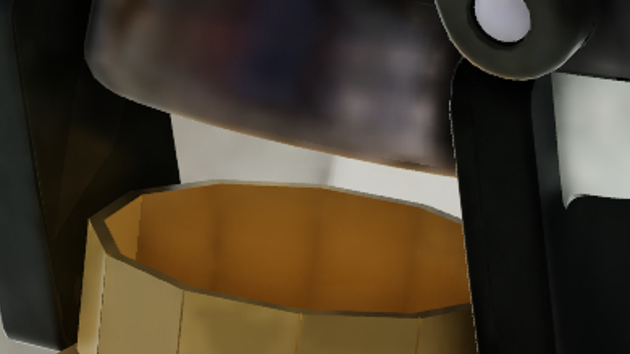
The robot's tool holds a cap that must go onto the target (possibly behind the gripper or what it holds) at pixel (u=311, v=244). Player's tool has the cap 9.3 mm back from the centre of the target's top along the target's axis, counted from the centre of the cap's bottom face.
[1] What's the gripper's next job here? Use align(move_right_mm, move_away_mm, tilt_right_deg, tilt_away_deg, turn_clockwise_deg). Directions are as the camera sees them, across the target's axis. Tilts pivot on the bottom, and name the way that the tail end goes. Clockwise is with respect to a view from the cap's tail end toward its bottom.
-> align(-1.2, -3.2, -5, -9, 0)

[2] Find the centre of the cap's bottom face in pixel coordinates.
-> (337, 134)

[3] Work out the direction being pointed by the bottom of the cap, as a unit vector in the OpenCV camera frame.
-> [-0.20, 0.97, 0.16]

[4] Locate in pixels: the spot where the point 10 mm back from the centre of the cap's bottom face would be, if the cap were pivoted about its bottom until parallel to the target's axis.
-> (350, 22)

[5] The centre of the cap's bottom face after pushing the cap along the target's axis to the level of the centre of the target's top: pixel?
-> (325, 236)
